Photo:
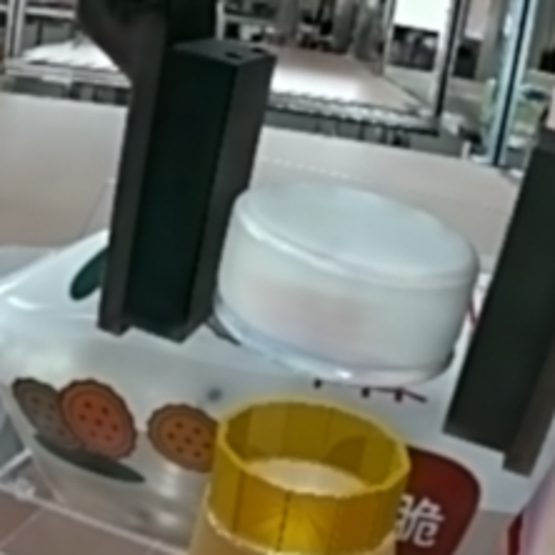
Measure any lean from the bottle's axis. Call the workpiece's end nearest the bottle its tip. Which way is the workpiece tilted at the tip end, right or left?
Left
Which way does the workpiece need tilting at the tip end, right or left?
Right
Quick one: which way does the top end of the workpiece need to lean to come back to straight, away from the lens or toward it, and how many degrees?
Away from the lens, 4°
